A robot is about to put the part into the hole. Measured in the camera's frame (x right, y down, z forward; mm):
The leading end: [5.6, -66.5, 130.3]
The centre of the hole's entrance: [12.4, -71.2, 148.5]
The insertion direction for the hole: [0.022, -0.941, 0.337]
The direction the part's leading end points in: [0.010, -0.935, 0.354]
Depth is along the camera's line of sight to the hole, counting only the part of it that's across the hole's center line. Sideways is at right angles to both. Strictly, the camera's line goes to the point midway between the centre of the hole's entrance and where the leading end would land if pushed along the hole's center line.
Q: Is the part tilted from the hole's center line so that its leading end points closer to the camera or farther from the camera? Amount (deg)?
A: Farther, 1 degree

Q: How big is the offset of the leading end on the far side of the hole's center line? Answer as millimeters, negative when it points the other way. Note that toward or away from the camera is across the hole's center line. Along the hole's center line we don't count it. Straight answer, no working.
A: -16.0

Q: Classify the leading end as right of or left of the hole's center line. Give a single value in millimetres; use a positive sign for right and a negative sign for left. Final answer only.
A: -5.6

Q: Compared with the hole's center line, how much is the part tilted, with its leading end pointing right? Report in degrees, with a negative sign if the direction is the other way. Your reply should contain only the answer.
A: -1
